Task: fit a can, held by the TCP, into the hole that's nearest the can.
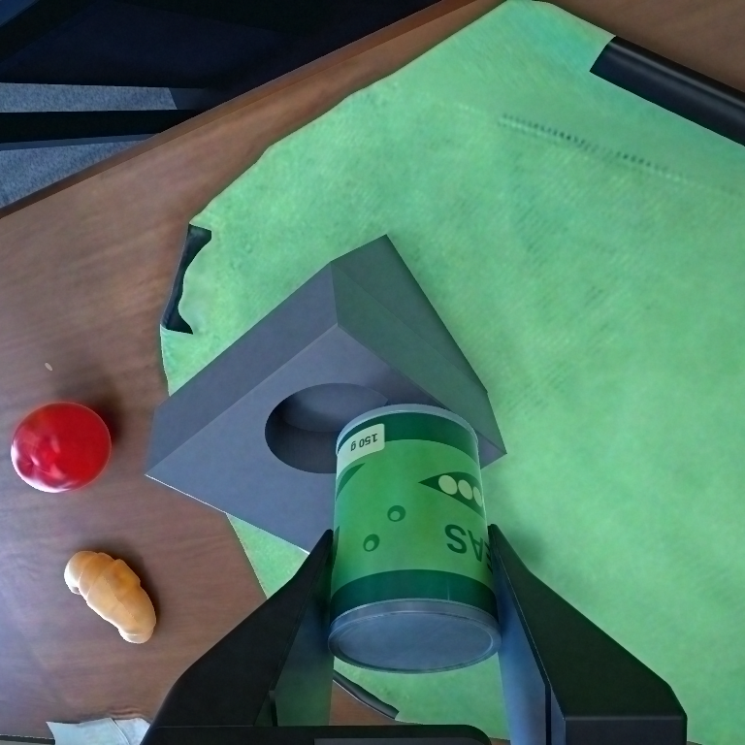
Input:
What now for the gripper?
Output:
Swing the can's tail end 7° right and 5° closer to the camera, pivoting on its leading end. Move the can 22.7 mm left and 3.7 mm farther from the camera. Then push it straight in.

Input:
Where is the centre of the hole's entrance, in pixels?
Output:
(333, 431)

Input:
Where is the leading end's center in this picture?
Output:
(406, 446)

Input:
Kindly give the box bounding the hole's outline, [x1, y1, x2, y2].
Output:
[264, 382, 399, 473]

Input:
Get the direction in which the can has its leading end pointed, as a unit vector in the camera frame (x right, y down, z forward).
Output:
[0.00, -0.75, 0.66]

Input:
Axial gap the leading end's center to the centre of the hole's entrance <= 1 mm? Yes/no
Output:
no

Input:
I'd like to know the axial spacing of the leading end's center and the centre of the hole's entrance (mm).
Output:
14.1 mm

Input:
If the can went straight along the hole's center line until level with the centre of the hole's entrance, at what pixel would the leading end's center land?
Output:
(400, 414)

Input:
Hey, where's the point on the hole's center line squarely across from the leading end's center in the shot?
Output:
(336, 464)

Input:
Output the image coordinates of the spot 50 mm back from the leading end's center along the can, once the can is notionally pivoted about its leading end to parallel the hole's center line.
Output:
(435, 594)
